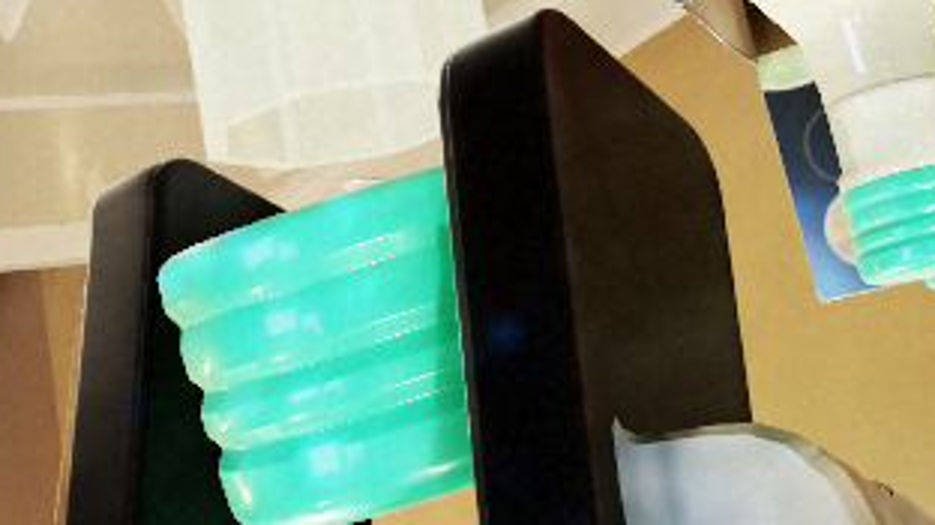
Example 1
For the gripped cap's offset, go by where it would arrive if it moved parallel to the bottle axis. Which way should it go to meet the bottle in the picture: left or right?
Right
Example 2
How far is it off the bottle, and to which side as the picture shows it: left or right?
0.8 mm to the left
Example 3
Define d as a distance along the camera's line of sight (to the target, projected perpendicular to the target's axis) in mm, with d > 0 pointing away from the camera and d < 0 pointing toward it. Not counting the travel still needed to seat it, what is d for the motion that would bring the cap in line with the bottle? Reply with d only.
2.3
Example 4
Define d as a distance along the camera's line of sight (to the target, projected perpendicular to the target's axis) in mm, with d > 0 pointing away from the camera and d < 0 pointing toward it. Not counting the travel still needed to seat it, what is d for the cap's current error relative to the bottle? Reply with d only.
-2.3
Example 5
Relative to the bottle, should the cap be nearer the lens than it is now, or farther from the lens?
Farther
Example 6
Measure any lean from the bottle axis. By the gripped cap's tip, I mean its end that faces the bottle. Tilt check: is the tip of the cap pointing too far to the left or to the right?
left
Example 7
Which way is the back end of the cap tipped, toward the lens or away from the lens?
Away from the lens
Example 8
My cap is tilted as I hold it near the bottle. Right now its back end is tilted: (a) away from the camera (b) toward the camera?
a
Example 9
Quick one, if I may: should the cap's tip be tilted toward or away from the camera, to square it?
Away
